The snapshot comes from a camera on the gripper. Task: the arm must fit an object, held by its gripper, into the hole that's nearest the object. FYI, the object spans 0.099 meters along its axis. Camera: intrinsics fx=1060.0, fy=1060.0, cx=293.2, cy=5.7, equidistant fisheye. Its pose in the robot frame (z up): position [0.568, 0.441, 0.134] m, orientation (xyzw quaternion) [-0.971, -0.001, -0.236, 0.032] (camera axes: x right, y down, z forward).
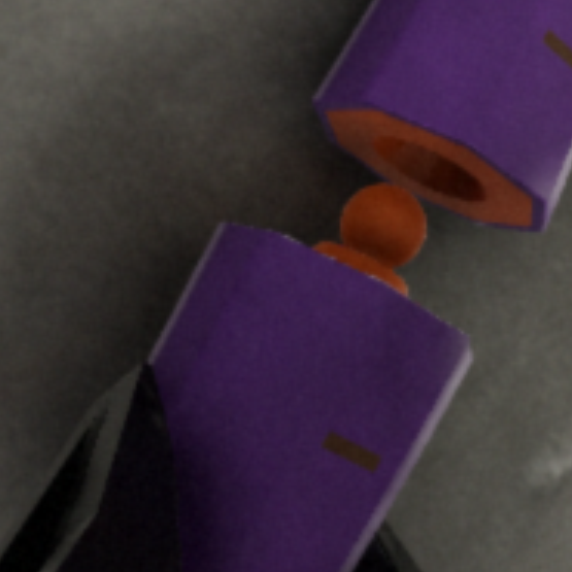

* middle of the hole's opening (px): (430, 169)
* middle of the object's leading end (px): (402, 189)
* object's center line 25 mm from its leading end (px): (311, 362)
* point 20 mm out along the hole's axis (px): (360, 300)
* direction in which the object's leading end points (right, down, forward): [0.47, -0.81, 0.36]
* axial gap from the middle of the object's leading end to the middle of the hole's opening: 5.4 mm
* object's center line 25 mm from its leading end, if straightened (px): (309, 361)
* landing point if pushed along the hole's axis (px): (421, 153)
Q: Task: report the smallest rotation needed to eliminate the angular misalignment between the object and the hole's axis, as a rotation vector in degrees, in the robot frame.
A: [1, -1, 0]
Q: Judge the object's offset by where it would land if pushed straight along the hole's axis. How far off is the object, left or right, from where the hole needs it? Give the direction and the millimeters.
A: 2.0 mm left
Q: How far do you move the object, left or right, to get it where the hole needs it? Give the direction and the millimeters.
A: 2.0 mm right
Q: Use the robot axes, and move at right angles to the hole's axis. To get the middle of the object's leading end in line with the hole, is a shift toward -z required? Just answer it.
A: yes
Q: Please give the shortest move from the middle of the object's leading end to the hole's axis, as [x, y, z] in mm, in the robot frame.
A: [3.5, -2.5, -3.0]
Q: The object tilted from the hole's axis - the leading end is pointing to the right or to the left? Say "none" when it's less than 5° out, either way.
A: none
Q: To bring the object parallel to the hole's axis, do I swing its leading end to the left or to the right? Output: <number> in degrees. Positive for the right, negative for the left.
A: +1
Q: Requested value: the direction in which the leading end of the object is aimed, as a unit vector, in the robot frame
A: [0.57, 0.82, -0.05]
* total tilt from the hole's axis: 2°
